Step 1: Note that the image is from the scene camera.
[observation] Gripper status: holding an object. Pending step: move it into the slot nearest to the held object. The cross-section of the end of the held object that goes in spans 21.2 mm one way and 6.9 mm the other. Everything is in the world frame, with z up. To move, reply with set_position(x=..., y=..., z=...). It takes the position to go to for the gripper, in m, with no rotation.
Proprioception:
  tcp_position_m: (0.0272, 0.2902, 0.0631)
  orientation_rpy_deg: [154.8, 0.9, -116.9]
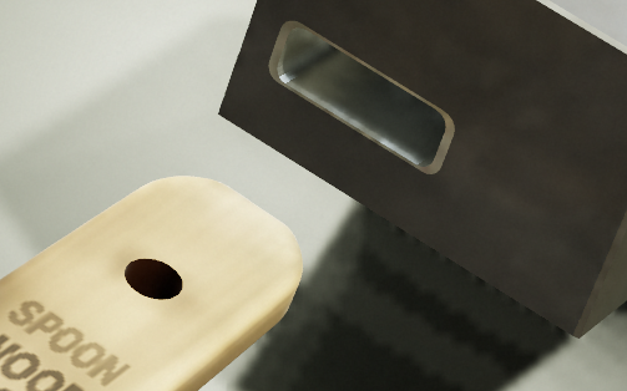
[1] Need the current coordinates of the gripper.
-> (0.0272, 0.2902, 0.0631)

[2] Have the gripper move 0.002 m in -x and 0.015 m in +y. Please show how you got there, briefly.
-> Now at (0.0272, 0.2902, 0.0631)
Move by (-0.0020, 0.0150, 0.0000)
x: 0.0272 - 0.0020 = 0.0252
y: 0.2902 + 0.0150 = 0.3052
z: 0.0631 + 0.0000 = 0.0631
Final answer: set_position(x=0.0252, y=0.3052, z=0.0631)
